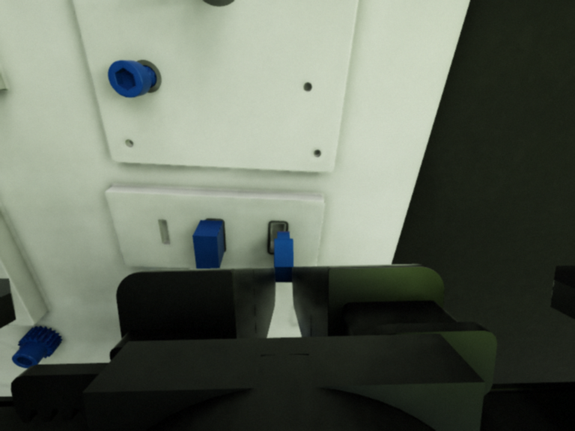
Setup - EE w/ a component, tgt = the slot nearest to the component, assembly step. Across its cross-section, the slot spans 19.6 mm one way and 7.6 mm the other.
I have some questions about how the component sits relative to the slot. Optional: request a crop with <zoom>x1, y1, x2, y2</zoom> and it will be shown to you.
<zoom>230, 200, 330, 300</zoom>
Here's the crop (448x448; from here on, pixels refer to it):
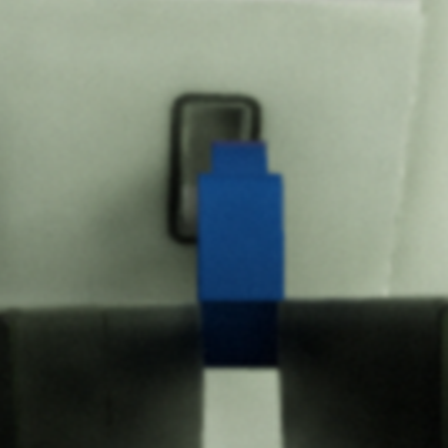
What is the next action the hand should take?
Shift the component 3.0 mm left and 1.6 mm to the near side. Then slide it straight in.
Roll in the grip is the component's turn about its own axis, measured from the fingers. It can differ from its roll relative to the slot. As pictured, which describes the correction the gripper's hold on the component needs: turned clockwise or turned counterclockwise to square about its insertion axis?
It needs to be turned counterclockwise.
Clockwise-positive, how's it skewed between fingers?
+3°
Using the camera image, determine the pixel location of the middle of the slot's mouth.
(213, 172)
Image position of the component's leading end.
(237, 202)
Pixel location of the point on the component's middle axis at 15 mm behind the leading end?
(239, 274)
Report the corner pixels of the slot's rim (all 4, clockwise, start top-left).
(186, 105), (247, 108), (238, 235), (181, 233)
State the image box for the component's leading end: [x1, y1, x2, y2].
[209, 140, 266, 260]
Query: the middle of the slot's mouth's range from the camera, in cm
16.3 cm
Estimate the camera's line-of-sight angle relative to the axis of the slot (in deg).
33
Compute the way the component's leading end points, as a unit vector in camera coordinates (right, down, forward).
[-0.03, -0.47, 0.88]
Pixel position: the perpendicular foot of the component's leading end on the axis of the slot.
(213, 191)
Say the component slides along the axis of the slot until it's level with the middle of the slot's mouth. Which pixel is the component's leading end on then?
(237, 183)
